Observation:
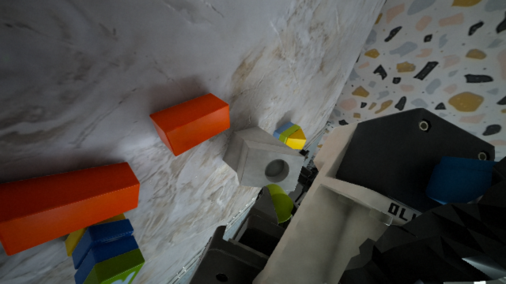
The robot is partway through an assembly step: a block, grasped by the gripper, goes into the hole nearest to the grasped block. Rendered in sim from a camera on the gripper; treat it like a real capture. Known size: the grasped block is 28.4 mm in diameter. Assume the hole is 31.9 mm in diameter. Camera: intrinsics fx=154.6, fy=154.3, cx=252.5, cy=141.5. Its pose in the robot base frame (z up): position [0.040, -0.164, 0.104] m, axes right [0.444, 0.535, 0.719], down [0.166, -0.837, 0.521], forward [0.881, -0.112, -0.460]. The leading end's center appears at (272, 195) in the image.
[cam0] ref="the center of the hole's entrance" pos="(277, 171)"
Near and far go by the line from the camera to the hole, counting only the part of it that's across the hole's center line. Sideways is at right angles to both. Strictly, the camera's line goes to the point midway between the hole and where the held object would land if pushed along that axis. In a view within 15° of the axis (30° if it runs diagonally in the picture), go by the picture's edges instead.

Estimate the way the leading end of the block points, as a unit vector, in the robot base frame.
[0.86, -0.15, -0.49]

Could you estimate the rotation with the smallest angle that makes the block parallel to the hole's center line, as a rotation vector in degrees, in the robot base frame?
[6, 16, 6]

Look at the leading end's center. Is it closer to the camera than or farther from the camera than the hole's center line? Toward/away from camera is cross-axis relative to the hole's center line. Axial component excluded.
Farther

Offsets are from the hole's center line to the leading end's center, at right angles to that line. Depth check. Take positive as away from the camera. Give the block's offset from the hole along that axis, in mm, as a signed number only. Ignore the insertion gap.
+16

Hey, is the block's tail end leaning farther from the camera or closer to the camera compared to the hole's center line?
Closer

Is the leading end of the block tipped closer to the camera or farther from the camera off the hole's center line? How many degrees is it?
18 degrees farther

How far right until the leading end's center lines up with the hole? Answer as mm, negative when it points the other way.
21

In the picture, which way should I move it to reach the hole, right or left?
right

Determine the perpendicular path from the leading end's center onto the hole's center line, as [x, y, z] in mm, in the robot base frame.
[-4.2, 26.2, -4.1]
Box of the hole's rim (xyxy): [264, 159, 289, 182]
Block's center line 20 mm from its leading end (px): (275, 201)
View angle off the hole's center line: 33 degrees
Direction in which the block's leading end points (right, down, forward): [-0.05, 0.02, 1.00]
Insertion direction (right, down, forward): [-0.20, -0.26, 0.95]
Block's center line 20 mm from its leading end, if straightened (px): (278, 206)
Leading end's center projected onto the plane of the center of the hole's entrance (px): (269, 189)
